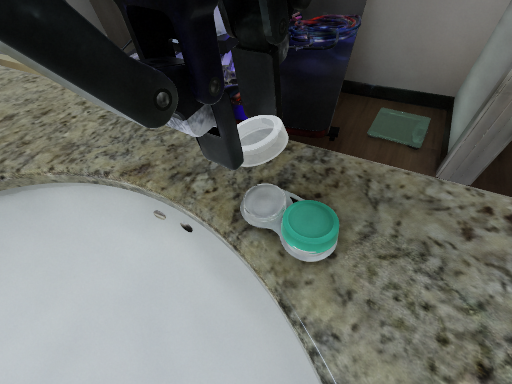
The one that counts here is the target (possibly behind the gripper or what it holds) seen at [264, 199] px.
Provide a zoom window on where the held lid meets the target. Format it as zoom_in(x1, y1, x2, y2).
zoom_in(210, 100, 360, 250)
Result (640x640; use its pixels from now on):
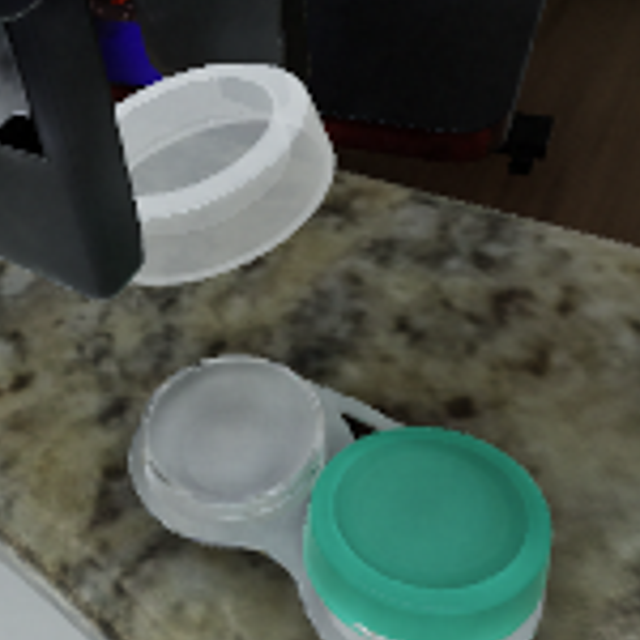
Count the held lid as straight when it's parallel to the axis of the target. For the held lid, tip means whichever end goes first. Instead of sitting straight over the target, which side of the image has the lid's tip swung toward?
Right
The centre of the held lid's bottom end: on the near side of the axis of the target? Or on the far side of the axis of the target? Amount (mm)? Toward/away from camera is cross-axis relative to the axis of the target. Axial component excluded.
7.0 mm to the far side
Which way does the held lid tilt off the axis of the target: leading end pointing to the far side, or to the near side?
near side
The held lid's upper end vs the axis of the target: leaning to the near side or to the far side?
far side
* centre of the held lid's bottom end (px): (205, 195)
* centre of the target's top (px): (231, 425)
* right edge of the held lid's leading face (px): (333, 152)
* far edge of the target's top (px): (222, 354)
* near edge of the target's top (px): (240, 505)
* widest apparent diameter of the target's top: 188 px
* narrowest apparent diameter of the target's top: 149 px
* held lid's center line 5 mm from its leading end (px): (192, 161)
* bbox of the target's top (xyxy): [138, 354, 325, 505]
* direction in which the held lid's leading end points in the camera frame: [0.33, 0.66, 0.67]
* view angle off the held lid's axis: 57.3°
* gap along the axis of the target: 36.9 mm
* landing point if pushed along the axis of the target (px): (229, 387)
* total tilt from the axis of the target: 14.6°
